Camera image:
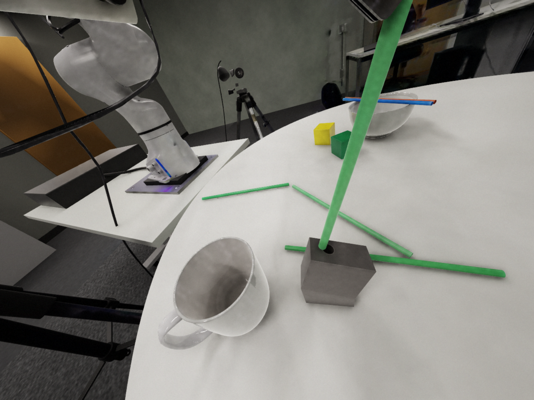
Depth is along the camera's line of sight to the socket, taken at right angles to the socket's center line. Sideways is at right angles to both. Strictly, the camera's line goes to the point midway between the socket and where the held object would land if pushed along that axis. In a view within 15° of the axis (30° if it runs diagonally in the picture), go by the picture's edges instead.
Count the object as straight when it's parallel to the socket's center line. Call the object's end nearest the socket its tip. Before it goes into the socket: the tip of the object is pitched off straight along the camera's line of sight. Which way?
Away from the lens
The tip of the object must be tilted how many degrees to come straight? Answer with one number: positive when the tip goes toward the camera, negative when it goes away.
+8°
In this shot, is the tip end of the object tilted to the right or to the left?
It's tilted to the right.
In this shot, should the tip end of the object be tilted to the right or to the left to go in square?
It should be tilted to the left.
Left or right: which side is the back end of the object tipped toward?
Left
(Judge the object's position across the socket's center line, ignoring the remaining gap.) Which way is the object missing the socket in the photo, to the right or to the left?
It's missing it to the left.
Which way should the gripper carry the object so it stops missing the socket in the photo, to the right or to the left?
It should carry it to the right.
